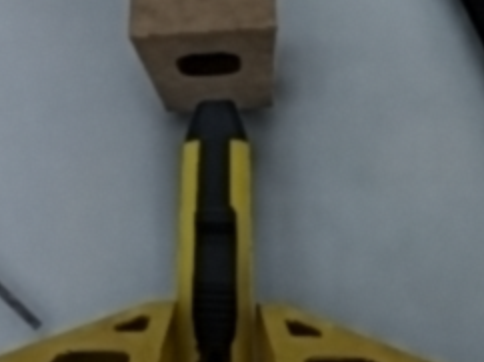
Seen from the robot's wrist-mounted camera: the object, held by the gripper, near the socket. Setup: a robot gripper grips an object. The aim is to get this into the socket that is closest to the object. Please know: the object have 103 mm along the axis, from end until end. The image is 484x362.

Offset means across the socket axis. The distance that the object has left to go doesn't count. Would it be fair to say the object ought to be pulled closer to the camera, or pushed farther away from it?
pushed
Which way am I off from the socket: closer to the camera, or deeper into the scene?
Closer to the camera.
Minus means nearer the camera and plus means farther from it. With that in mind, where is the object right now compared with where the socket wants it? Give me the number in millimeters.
-3 mm
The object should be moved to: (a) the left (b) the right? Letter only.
a
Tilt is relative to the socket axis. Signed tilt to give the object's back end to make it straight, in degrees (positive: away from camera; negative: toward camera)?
+3°
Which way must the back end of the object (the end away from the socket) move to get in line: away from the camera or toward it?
Away from the camera
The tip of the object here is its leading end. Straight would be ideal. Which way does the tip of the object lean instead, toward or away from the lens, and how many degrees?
Away from the lens, 3°
